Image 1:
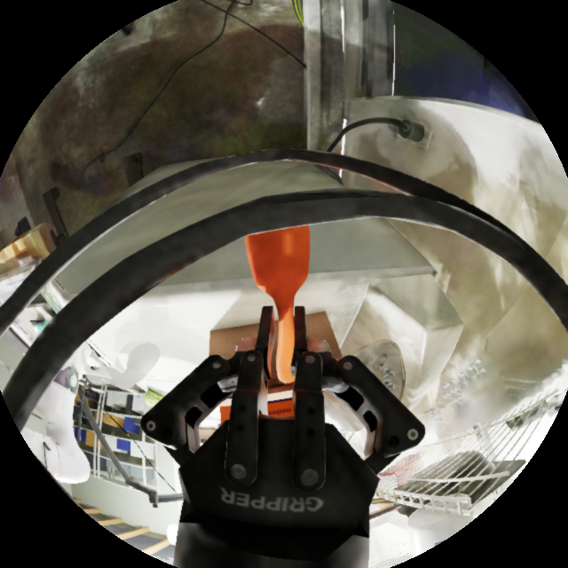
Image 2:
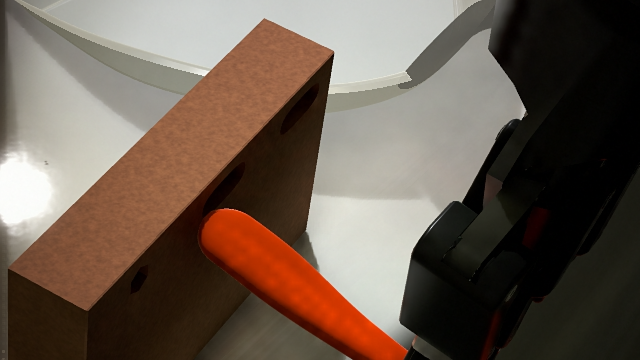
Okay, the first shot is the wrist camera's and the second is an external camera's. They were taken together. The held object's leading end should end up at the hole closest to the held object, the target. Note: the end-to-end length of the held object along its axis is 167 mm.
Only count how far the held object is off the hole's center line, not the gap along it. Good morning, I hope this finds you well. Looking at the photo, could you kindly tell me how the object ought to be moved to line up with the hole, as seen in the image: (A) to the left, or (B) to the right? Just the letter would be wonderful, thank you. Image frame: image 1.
A
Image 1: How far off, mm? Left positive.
-16 mm
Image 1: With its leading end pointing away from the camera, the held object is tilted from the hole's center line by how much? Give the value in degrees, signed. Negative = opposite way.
-10
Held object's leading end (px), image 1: [289, 380]
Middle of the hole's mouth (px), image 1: [273, 383]
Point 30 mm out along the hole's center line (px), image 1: [270, 373]
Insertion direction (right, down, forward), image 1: [0.07, 0.71, 0.70]
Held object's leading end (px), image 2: [204, 219]
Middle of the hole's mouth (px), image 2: [224, 189]
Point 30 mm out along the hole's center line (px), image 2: [301, 228]
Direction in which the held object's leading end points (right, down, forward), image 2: [-0.81, -0.56, 0.19]
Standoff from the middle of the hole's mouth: 3 mm
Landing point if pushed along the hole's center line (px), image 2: [197, 216]
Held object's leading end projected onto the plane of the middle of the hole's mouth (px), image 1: [289, 381]
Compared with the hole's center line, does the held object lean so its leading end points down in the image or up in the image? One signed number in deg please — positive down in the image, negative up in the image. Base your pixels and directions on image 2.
-8
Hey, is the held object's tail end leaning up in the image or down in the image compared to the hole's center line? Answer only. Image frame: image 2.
Down
